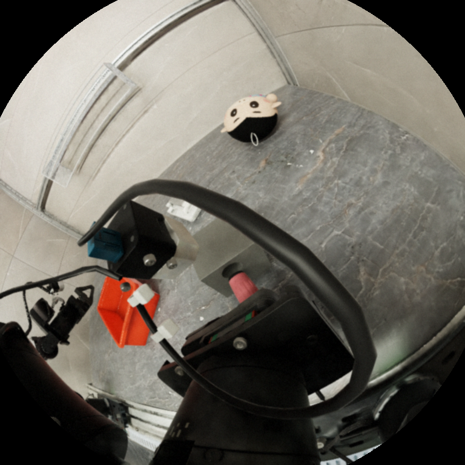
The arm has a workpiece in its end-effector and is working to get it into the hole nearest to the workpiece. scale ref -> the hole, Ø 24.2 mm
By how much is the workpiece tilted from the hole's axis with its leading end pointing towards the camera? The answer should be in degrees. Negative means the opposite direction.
11
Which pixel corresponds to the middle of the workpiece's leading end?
[234, 274]
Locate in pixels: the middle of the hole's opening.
[232, 270]
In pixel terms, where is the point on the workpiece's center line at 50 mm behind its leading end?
[261, 314]
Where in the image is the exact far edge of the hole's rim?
[235, 275]
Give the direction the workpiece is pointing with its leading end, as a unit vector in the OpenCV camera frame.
[-0.51, -0.69, 0.51]
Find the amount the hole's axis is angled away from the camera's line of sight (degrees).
58 deg
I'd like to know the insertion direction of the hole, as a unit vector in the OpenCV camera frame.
[-0.43, -0.60, 0.68]
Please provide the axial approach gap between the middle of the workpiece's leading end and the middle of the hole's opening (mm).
6 mm
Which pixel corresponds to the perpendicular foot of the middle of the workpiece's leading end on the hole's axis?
[234, 274]
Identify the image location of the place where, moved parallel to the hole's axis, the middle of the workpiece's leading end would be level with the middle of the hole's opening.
[232, 270]
